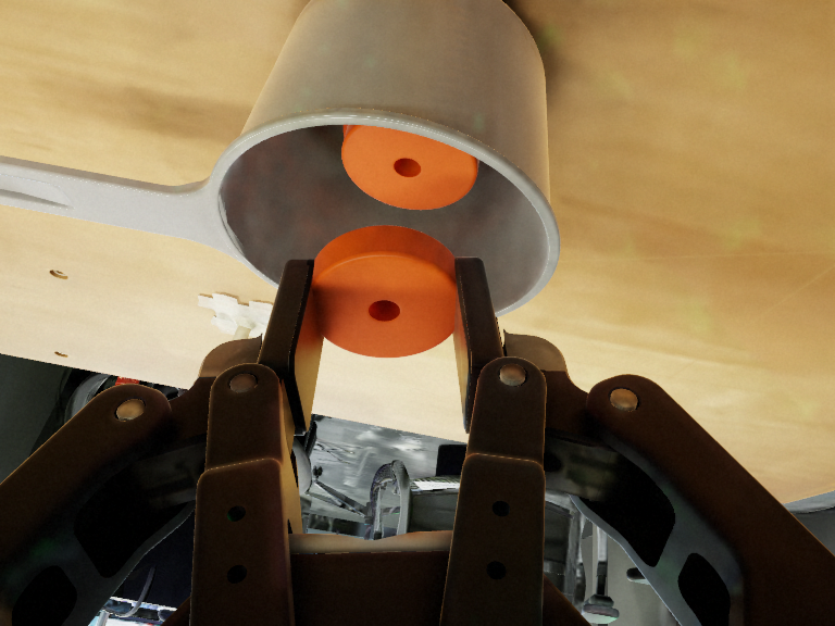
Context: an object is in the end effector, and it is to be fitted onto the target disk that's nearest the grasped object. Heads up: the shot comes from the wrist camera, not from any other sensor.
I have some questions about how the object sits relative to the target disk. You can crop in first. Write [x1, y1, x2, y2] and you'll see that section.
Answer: [200, 70, 510, 380]
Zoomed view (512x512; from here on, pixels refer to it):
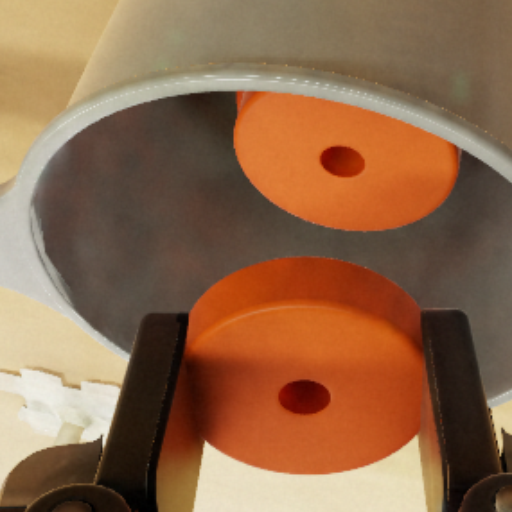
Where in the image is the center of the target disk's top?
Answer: (344,161)
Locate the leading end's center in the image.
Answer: (308,349)
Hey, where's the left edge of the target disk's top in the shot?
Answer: (231,138)
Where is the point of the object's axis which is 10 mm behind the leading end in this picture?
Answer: (306,399)
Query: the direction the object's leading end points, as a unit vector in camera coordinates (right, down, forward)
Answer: [-0.02, -0.75, 0.66]
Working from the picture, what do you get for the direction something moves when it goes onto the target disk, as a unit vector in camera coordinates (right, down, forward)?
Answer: [0.14, -0.87, 0.47]
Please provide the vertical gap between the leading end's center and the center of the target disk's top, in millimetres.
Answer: 35
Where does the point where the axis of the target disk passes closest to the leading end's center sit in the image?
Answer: (310,340)
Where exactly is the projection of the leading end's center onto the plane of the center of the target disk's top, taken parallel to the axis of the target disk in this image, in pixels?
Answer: (342,171)
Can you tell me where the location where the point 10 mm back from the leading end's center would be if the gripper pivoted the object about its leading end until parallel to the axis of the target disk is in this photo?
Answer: (296,407)
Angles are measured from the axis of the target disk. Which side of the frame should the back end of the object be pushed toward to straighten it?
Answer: Left
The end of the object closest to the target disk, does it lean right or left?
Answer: It leans left.
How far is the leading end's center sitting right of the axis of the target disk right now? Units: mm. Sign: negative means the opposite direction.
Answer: 0
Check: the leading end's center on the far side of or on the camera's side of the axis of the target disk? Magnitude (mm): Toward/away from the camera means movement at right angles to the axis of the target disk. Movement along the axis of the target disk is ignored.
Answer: 3 mm to the far side
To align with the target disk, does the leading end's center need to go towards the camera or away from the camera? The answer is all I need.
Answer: Towards
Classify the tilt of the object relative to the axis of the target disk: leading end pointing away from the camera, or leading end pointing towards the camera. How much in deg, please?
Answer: 14.3 deg away
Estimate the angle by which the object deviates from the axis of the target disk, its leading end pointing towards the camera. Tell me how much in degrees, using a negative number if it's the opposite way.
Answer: -14.3
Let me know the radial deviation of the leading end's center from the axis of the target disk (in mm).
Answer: 3
